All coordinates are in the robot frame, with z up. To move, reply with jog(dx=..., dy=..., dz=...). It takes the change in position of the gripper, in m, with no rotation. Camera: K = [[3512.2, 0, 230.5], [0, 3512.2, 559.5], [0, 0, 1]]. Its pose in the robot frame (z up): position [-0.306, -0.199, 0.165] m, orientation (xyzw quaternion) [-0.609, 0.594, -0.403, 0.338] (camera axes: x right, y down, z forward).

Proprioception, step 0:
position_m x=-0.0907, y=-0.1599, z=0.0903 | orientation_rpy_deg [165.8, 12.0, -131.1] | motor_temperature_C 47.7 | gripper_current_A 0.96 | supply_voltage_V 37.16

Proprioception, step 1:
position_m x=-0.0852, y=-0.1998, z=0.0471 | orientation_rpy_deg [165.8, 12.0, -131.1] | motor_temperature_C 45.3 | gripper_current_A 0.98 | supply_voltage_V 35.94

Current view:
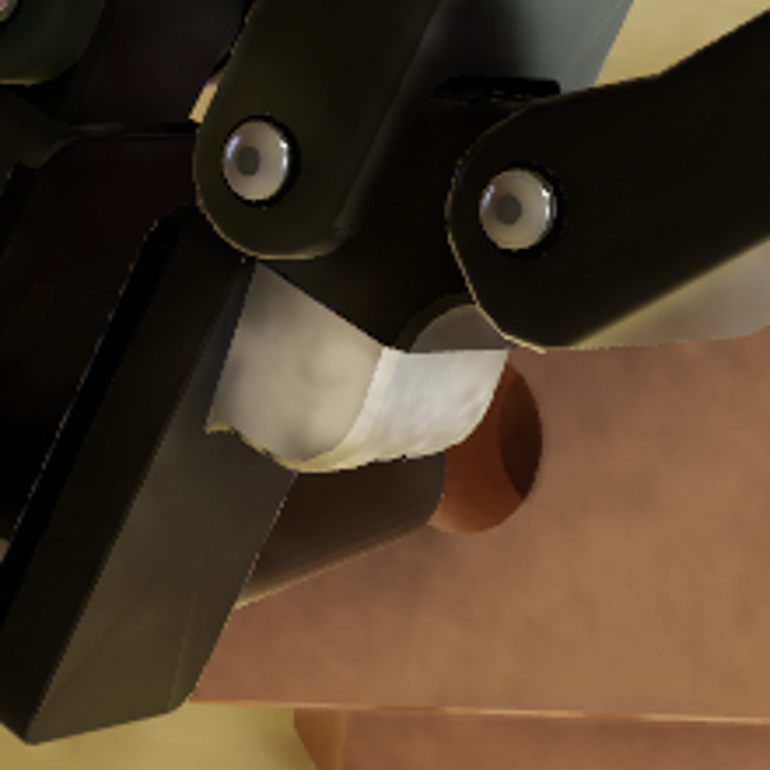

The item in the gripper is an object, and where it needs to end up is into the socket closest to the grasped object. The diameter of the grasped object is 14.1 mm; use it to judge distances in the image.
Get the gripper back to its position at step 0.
jog(dx=-0.0055, dy=0.0399, dz=0.0432)
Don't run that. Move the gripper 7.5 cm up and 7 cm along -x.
jog(dx=-0.0700, dy=0.0000, dz=0.0750)
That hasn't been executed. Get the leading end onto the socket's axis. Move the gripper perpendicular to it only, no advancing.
jog(dx=-0.0035, dy=-0.0050, dz=0.0031)
